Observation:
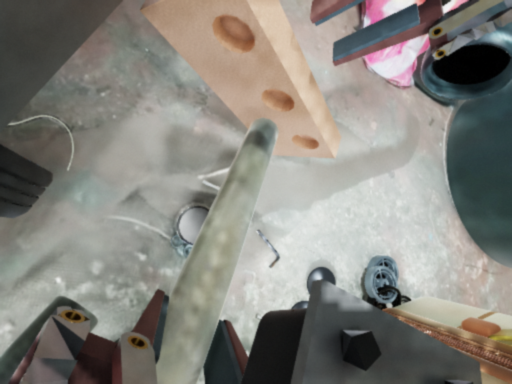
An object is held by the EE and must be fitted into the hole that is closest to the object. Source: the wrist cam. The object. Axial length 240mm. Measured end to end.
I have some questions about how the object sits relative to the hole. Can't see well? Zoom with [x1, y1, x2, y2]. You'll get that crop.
[200, 70, 380, 250]
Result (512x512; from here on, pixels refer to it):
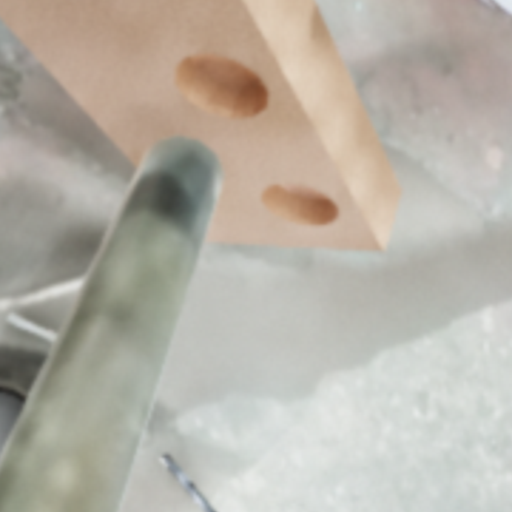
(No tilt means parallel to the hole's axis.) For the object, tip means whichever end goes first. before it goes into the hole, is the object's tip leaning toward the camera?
no
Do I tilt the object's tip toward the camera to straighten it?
Yes.
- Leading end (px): [184, 169]
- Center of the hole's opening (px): [220, 88]
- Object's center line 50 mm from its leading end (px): [142, 266]
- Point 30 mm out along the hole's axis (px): [193, 163]
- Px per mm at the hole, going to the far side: 1.7
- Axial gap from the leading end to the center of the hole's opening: 32 mm
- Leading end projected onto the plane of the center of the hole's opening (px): [213, 88]
